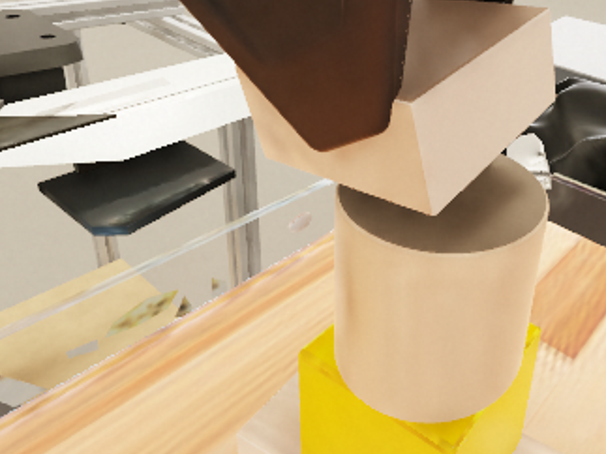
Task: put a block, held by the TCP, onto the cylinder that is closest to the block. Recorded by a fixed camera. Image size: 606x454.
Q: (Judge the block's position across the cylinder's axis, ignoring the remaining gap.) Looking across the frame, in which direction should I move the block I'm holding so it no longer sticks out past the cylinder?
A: To the right.

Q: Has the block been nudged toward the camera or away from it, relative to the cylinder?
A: Away from it

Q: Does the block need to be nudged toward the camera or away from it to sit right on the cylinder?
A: Toward it

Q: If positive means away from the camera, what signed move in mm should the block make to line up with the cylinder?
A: -1.8 mm

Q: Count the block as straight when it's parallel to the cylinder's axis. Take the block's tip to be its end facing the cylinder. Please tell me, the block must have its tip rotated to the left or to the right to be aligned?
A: To the left.

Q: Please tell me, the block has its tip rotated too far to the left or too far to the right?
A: Too far to the right.

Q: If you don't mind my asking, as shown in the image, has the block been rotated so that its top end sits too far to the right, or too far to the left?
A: Its top end sits 13° too far to the left.

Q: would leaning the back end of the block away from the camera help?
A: yes
